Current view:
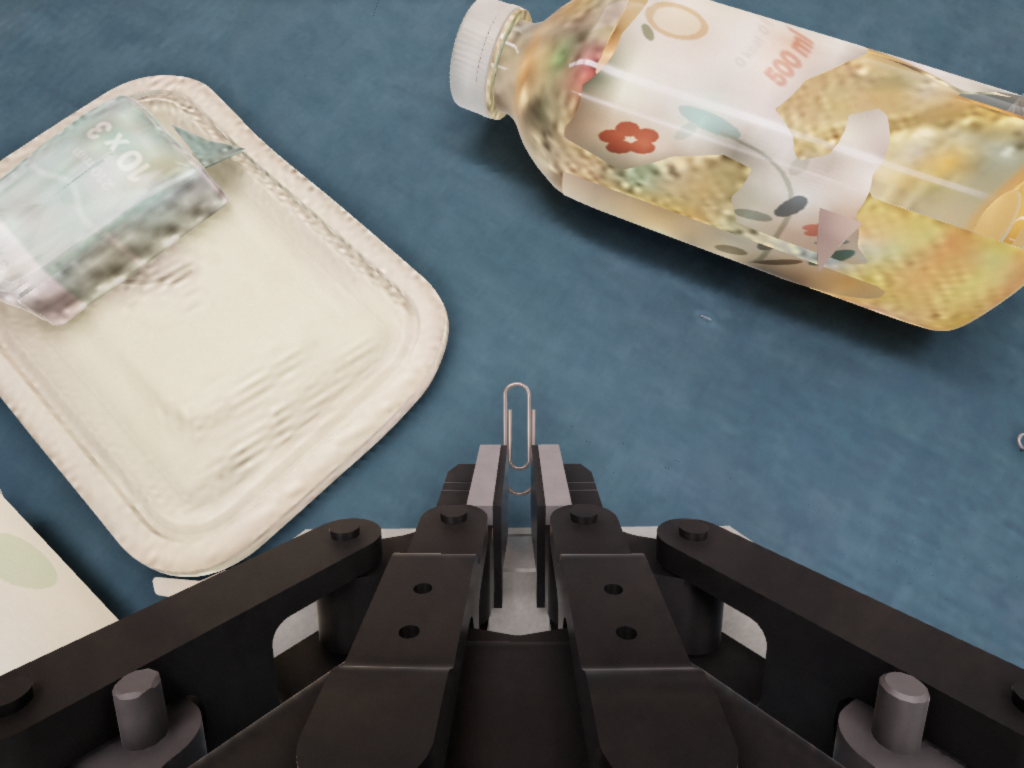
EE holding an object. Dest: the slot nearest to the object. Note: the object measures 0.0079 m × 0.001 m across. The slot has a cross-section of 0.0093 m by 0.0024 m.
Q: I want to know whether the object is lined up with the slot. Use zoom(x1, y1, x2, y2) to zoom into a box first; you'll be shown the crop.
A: zoom(380, 360, 630, 610)
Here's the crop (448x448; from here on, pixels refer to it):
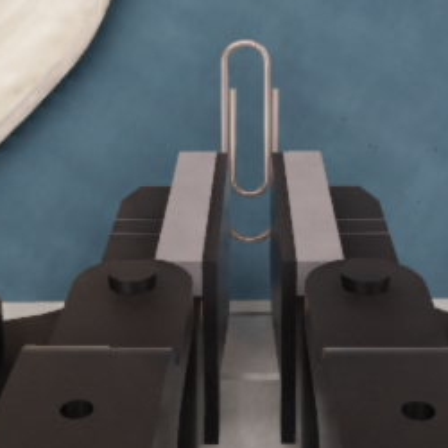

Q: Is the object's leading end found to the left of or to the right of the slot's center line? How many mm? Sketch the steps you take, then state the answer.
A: Leading end at (250, 243), slot at (238, 314)
Gap along the axis ≈ 9.5 mm
Pushed straight in, it lands at (250, 311)
Its miss has a component of 12.1 px right
Scale that way ≈ 7.22 px/mm
Offset = 12.1 / 7.22 = 1.7 mm
Final answer: right, 1.7 mm

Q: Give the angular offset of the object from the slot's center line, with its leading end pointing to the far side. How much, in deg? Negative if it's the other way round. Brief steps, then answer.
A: If it were straight, the object would be seen about 79° from end-on
It's seen about 72° from end-on
Its tail end leans 79 - 72 = 7° to the near side, so its leading end points to the far side
Final answer: 7

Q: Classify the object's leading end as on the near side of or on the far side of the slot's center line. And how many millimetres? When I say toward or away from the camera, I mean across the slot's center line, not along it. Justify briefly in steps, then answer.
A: Leading end at (250, 243), slot at (238, 314)
Gap along the axis ≈ 9.5 mm
Pushed straight in, it lands at (250, 311)
Its miss has a component of 2.9 px to the far side
Scale that way ≈ 1.78 px/mm
Offset = 2.9 / 1.78 = 1.6 mm
Final answer: far side, 1.6 mm

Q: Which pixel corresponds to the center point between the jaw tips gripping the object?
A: (249, 239)

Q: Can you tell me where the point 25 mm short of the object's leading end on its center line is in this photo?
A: (249, 65)

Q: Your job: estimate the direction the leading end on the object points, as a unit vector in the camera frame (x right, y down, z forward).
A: [0.01, 0.99, 0.14]

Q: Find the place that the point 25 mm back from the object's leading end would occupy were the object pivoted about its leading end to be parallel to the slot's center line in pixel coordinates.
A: (248, 63)
